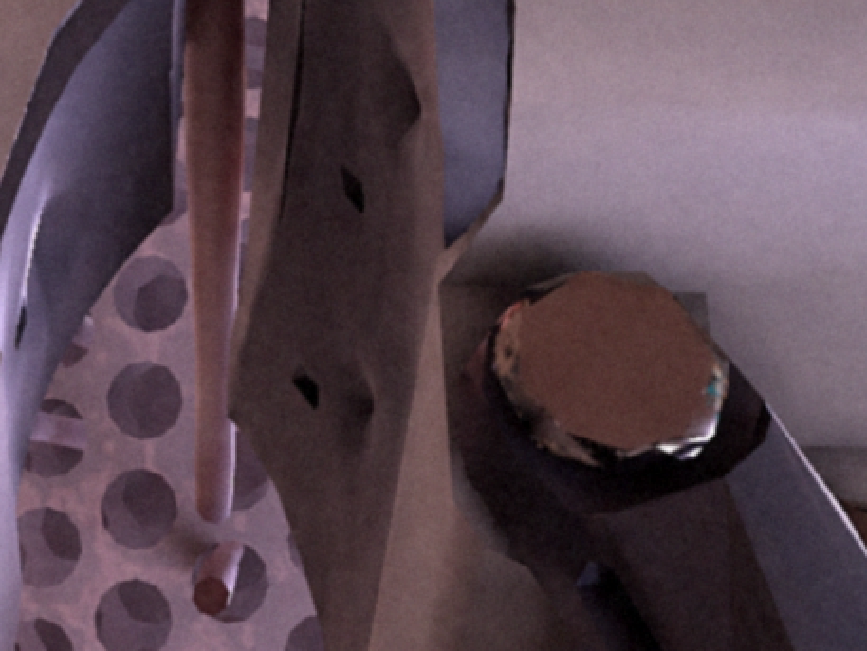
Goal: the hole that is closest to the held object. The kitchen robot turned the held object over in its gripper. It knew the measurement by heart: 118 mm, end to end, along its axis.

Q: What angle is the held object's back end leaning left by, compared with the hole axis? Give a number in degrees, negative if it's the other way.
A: -1
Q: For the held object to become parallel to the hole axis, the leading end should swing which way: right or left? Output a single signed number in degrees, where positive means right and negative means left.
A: 1
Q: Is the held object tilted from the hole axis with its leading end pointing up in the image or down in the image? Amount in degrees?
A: Down, 18°
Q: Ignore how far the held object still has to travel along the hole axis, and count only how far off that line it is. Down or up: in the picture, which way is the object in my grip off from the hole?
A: down
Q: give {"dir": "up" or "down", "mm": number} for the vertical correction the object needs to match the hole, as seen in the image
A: {"dir": "up", "mm": 2.4}
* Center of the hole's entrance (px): (235, 471)
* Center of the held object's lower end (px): (214, 506)
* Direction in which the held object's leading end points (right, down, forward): [0.01, 0.55, 0.83]
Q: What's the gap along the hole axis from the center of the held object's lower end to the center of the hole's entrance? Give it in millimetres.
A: Hard to tell from nearly end-on: about 10 to 35 mm. A side view would help.
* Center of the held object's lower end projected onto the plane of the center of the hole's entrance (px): (218, 495)
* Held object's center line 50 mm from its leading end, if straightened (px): (199, 538)
